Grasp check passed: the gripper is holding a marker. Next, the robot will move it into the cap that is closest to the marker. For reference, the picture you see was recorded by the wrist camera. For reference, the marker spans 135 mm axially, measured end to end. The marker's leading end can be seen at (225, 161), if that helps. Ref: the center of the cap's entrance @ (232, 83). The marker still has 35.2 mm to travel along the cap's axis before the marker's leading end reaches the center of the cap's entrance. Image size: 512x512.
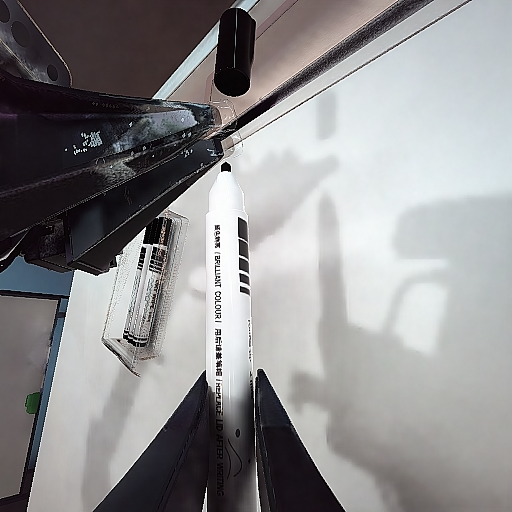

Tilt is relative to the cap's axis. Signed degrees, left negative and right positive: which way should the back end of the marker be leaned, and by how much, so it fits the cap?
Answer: -5°
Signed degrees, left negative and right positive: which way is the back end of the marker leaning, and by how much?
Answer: +5°
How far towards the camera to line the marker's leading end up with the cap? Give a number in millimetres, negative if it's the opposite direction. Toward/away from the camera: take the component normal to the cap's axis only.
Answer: 2.1
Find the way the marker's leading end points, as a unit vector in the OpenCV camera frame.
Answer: [-0.04, -0.97, 0.23]
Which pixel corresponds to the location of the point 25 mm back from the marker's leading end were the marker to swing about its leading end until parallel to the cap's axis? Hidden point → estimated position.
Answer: (220, 221)
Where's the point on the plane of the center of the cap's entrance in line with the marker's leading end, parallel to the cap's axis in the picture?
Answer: (231, 87)
